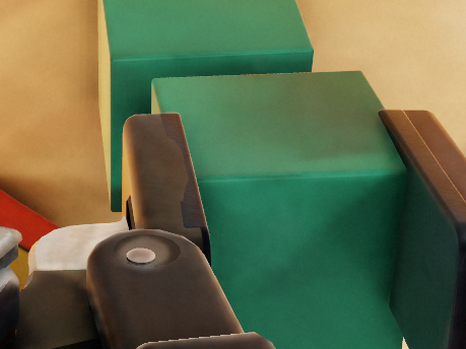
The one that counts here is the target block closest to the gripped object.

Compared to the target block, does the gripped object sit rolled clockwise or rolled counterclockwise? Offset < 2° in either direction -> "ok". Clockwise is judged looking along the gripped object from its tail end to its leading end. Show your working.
Across its leading end, its midline runs from x=149, y=169 to x=353, y=161
Matched to the target block, that would run from x=149, y=171 to x=353, y=160
So it's rolled about 1° clockwise
=> ok

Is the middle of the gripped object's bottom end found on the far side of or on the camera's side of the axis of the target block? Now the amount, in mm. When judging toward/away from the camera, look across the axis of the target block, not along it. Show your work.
Leading end at x=251, y=165, target block at x=208, y=135
Gap along the axis ≈ 9.3 mm
Pushed straight on, it lands at x=241, y=127
Its miss has a component of 0.7 px towards the camera
Scale that way ≈ 5.27 px/mm
Offset = 0.7 / 5.27 = 0.1 mm
=> Camera's side, 0.1 mm

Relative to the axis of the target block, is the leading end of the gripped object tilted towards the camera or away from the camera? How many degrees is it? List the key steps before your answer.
Leading end at x=251, y=165
20 mm back along its center line: x=279, y=239
If it were straight, that would be at x=276, y=260
The difference has a component of 18.4 px towards the camera
At about 5.59 px/mm, that's 18.4 / 5.59 = 3.3 mm
Its tail end leans asin(3.3 / 20) = 9° that way, so its leading end points away from the camera
=> Away, 9°

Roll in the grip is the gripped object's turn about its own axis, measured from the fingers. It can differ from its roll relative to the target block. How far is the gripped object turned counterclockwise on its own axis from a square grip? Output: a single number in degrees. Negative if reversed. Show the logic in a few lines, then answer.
Across its leading end, its midline runs from x=149, y=169 to x=353, y=161
Square in the fingers, that would run from x=149, y=169 to x=353, y=162
So it's rolled about 0°
=> 0

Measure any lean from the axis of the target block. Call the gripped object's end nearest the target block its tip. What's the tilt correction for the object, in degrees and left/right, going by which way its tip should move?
3° right

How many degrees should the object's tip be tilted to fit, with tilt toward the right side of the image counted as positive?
3°

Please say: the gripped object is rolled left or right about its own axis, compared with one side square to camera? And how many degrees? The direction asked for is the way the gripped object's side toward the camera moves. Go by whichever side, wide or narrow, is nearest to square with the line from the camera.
Right, 21°
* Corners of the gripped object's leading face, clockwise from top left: x=151, y=76, x=362, y=68, x=344, y=248, x=148, y=256
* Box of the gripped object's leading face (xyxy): [148, 68, 362, 256]
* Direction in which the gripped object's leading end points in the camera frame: [-0.03, -0.47, 0.88]
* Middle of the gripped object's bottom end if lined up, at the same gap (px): x=216, y=174
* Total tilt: 10°
